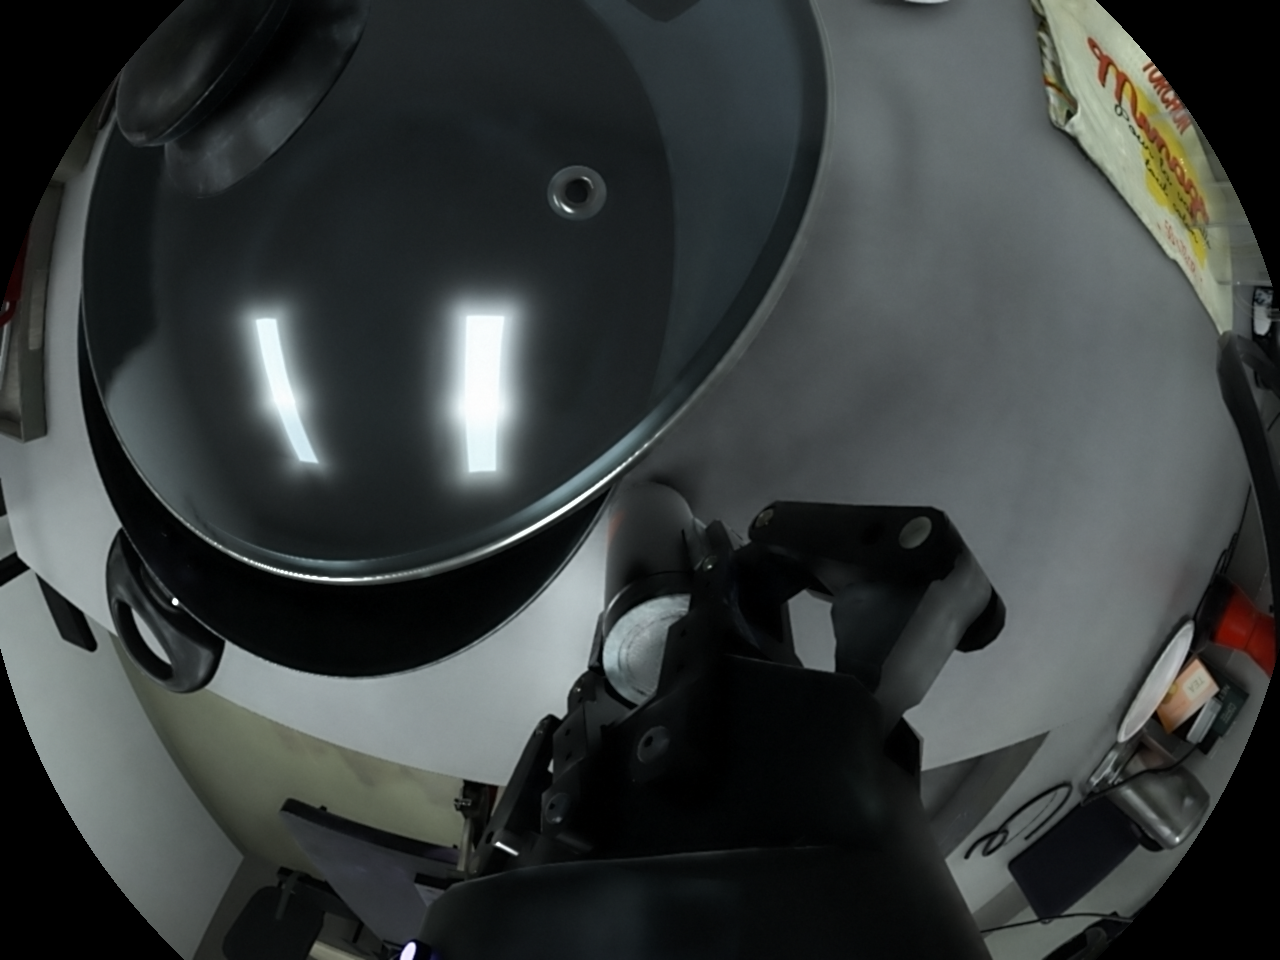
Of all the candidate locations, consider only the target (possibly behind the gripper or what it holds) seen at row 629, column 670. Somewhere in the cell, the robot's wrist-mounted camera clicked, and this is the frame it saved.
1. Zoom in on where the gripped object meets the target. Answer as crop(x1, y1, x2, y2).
crop(560, 480, 800, 720)
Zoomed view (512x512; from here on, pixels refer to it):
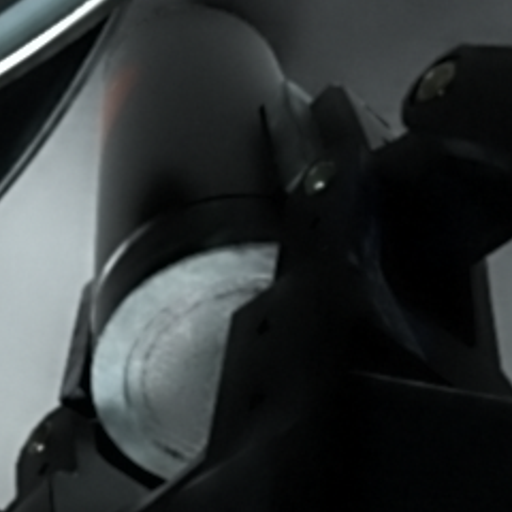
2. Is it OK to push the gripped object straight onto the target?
Yes. It's lined up and straight, so guide it straight on.
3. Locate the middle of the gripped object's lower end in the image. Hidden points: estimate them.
(237, 325)
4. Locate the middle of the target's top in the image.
(234, 319)
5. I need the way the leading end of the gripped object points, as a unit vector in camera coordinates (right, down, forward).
[-0.05, -0.27, 0.96]
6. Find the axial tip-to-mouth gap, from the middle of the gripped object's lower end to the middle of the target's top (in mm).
2
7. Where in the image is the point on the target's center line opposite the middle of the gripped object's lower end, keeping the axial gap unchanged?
(236, 328)
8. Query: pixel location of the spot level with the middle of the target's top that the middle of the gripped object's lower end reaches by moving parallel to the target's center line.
(236, 316)
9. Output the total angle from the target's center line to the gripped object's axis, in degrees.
0
